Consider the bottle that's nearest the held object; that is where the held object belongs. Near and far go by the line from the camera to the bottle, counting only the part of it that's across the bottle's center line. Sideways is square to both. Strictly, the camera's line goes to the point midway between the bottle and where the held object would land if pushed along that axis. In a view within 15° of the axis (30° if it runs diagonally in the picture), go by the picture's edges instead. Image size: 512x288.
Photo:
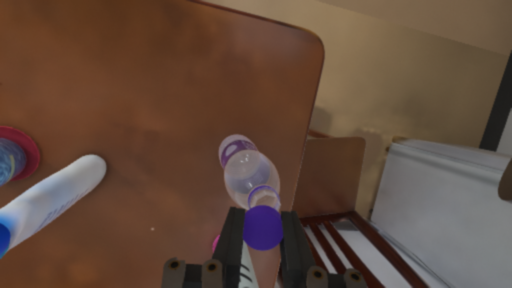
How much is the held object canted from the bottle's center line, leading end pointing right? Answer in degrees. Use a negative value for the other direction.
+12
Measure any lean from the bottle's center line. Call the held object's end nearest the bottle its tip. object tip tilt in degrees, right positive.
12
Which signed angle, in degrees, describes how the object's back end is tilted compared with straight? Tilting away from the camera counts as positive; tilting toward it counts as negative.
-6°
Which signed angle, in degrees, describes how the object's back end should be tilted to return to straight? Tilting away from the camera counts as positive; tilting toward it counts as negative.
+6°
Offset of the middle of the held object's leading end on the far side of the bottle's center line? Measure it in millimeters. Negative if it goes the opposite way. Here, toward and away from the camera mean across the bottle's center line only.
-7
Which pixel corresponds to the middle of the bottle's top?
(266, 207)
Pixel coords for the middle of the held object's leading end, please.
(262, 223)
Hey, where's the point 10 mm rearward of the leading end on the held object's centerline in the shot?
(262, 231)
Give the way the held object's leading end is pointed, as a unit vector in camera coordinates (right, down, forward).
[0.02, -0.21, 0.98]
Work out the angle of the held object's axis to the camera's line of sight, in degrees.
31 deg
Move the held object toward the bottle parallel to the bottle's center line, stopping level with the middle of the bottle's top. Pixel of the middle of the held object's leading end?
(254, 206)
